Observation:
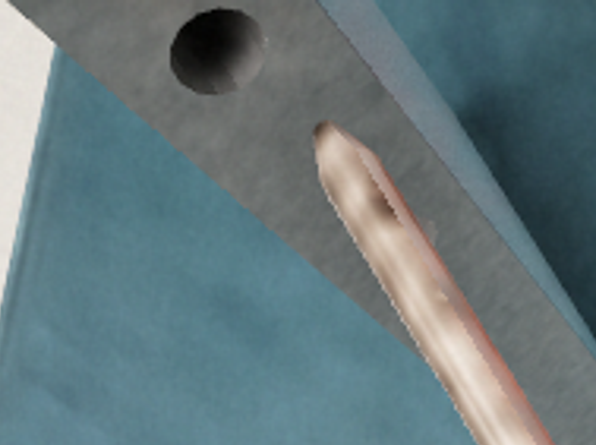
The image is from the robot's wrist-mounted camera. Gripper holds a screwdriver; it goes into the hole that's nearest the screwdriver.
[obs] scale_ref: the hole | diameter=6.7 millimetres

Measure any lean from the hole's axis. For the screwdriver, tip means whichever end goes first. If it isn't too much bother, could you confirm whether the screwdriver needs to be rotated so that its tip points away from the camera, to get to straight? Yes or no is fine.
No

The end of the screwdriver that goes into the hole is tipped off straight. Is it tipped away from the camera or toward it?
away

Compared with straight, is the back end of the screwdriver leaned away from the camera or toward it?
Toward the camera

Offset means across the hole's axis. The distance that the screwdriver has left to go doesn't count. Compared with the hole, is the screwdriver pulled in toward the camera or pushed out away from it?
Pushed out

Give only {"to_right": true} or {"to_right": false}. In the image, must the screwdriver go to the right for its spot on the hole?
{"to_right": false}

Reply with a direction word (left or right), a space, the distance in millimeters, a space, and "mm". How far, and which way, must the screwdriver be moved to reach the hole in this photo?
left 3 mm

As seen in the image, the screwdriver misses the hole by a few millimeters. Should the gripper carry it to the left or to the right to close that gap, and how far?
To the left, 3 mm
